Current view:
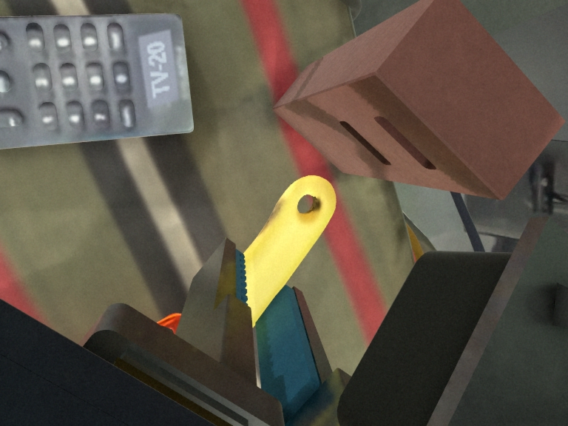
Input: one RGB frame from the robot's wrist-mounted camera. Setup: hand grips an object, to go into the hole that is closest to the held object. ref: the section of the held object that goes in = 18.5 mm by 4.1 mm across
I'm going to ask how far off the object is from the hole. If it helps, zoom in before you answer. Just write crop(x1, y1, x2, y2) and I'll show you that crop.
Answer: crop(170, 70, 440, 340)
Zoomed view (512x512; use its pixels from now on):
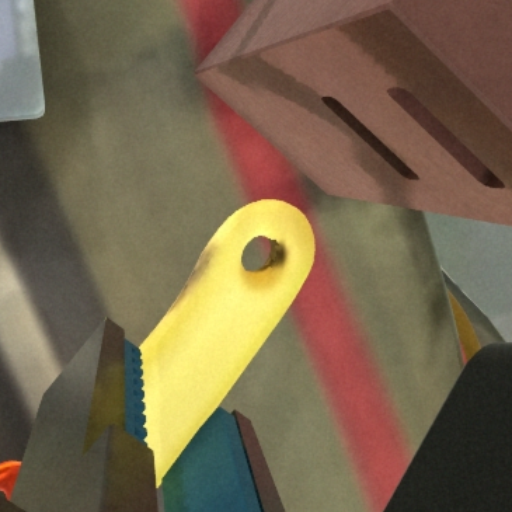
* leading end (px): [296, 208]
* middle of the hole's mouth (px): [370, 139]
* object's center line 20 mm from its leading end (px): [226, 308]
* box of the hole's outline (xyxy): [322, 96, 418, 180]
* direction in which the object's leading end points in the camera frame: [0.57, -0.82, 0.03]
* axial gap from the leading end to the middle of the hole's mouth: 17.1 mm
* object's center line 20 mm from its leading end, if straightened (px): [220, 303]
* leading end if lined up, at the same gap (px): [306, 218]
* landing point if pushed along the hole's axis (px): [361, 128]

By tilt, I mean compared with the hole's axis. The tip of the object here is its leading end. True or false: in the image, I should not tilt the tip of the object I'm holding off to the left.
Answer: True

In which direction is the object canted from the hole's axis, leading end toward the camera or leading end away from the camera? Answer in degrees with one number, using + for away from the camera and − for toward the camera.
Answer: 0

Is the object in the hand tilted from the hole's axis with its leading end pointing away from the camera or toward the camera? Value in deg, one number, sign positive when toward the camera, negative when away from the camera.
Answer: 0

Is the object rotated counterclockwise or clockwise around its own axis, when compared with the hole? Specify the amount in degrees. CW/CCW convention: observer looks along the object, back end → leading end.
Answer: 16 degrees clockwise

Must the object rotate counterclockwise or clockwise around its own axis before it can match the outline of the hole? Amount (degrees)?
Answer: 16 degrees counterclockwise

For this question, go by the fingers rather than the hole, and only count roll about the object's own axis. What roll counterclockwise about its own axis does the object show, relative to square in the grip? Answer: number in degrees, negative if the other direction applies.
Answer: -17

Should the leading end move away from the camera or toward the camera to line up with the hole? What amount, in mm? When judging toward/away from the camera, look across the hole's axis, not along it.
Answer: 1.6 mm away
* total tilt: 4 degrees
